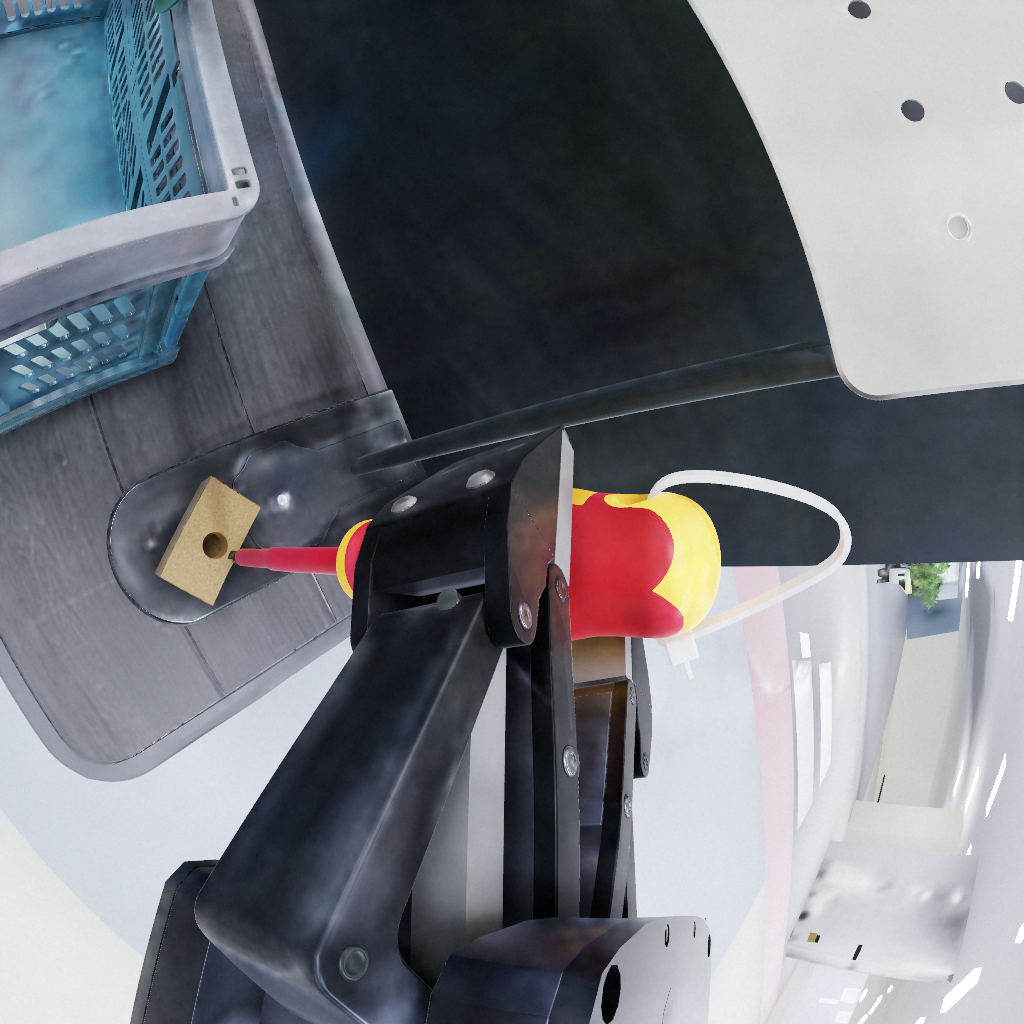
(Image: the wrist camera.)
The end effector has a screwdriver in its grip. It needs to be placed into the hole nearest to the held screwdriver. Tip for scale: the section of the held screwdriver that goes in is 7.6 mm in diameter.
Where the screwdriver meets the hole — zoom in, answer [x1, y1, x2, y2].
[180, 520, 280, 620]
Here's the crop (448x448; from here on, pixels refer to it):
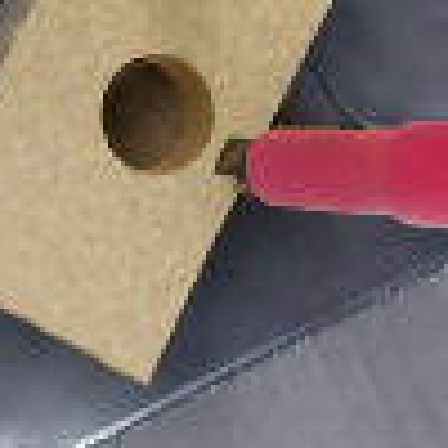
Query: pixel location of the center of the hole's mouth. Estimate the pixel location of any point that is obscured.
(157, 114)
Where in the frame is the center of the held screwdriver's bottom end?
(219, 164)
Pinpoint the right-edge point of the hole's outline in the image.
(214, 116)
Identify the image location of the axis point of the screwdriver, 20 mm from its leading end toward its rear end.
(296, 169)
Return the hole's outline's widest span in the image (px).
122
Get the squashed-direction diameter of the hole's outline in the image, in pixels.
113
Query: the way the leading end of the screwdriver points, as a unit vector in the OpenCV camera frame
[-0.81, 0.05, 0.58]
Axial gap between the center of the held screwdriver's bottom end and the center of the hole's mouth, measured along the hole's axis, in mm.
Unclear when looking along the axis: about 0 to 24 mm. A side view would help.
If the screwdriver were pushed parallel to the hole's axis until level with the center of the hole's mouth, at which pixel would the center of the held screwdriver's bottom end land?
(209, 163)
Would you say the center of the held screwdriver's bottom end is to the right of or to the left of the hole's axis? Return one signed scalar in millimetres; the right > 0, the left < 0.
6
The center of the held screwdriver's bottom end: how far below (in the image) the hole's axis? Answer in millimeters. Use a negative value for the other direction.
5
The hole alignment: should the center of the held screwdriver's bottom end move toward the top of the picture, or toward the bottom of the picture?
up
